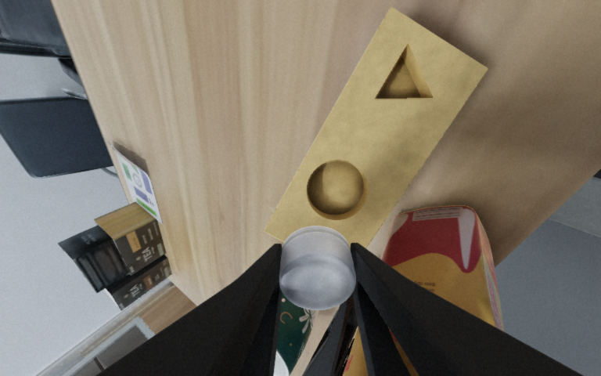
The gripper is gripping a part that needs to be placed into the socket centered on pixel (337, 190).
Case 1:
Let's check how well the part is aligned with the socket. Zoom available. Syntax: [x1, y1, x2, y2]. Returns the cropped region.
[150, 90, 400, 340]
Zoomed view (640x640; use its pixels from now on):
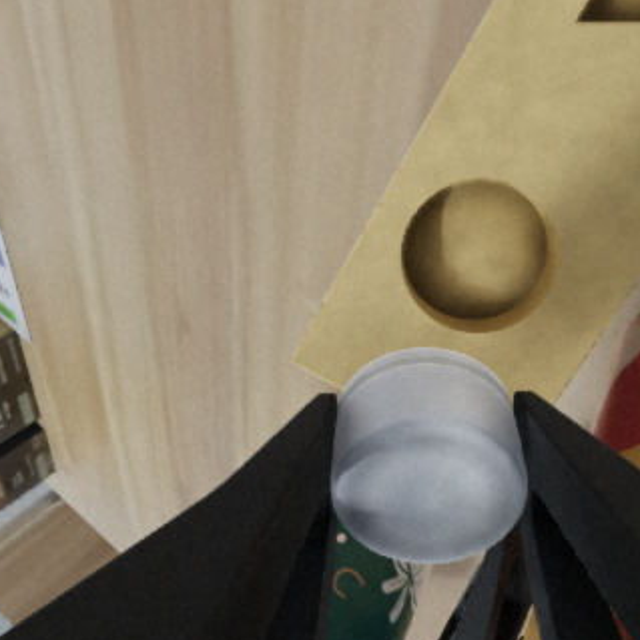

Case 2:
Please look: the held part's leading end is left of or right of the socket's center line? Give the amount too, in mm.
Left, 18.1 mm

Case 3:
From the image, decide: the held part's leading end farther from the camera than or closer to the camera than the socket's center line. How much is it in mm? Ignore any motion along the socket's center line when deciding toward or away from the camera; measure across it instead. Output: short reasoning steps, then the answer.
Leading end at [424, 422], socket at [479, 258]
Gap along the axis ≈ 31.7 mm
Pushed straight in, it lands at [419, 353]
Its miss has a component of 77.7 px farther from the camera
Scale that way ≈ 4.39 px/mm
Offset = 77.7 / 4.39 = 17.7 mm
=> Farther, 17.7 mm

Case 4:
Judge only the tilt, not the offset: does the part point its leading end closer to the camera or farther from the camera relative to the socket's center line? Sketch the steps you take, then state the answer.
If it were straight, the part would be seen about 28° from end-on
It's seen about 41° from end-on
Its back end leans 41 - 28 = 13° farther from the camera, so its leading end points closer to the camera
=> Closer
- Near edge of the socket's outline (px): [459, 182]
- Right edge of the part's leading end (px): [512, 404]
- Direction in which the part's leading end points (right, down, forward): [0.02, -0.40, 0.92]
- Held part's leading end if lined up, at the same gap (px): [504, 296]
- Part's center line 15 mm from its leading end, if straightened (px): [427, 473]
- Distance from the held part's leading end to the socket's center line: 25.3 mm
